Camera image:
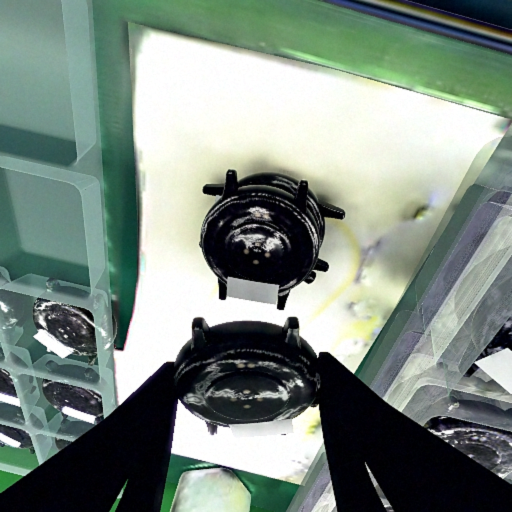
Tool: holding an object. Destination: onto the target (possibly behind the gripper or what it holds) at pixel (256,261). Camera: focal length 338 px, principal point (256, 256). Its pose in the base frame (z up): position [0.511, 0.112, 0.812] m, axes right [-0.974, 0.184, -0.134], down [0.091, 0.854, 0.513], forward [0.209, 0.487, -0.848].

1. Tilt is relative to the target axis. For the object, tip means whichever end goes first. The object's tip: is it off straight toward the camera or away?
Toward, by 3°.
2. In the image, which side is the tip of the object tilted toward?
Left
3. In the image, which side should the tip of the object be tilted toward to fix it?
Right
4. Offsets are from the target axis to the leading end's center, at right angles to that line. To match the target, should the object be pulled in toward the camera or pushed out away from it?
Pulled in
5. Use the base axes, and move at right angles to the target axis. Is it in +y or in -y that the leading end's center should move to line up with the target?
-y
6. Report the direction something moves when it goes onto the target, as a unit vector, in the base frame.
[0.00, 0.00, -1.00]
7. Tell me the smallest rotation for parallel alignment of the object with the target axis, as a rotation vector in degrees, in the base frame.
[6, 7, 0]
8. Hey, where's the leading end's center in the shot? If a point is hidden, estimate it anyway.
(247, 364)
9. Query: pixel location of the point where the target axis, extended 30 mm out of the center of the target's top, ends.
(242, 315)
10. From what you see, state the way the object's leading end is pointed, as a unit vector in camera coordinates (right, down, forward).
[-0.01, -0.59, 0.81]
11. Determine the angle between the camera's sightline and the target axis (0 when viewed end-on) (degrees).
33 deg
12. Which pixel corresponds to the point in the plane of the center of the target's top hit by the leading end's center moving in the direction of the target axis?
(259, 303)
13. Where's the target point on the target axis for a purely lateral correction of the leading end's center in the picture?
(242, 317)
